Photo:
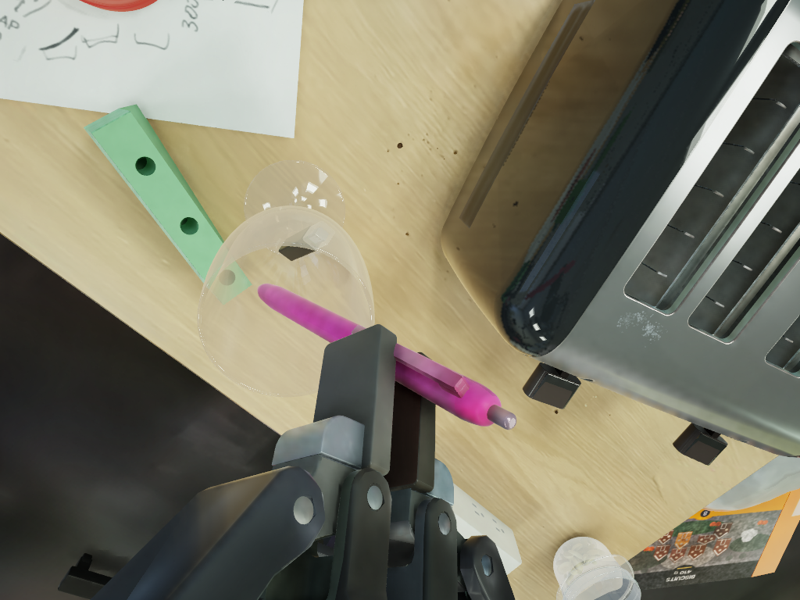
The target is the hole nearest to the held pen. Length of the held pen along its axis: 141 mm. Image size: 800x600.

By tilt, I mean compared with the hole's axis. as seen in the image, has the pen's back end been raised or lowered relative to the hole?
it's been raised.
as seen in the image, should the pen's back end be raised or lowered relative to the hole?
it should be lowered.
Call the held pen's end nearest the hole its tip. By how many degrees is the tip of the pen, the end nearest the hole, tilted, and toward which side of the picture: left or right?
2.6° to the left
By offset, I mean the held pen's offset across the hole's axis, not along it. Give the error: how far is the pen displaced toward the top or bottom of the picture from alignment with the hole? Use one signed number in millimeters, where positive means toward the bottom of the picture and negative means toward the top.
-4 mm
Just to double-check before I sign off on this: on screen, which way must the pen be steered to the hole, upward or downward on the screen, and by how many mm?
Downward, 4 mm
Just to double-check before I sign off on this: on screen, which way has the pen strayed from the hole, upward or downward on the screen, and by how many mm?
Upward, 4 mm
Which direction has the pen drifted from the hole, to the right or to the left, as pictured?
It has drifted to the left.
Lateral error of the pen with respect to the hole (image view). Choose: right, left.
Left
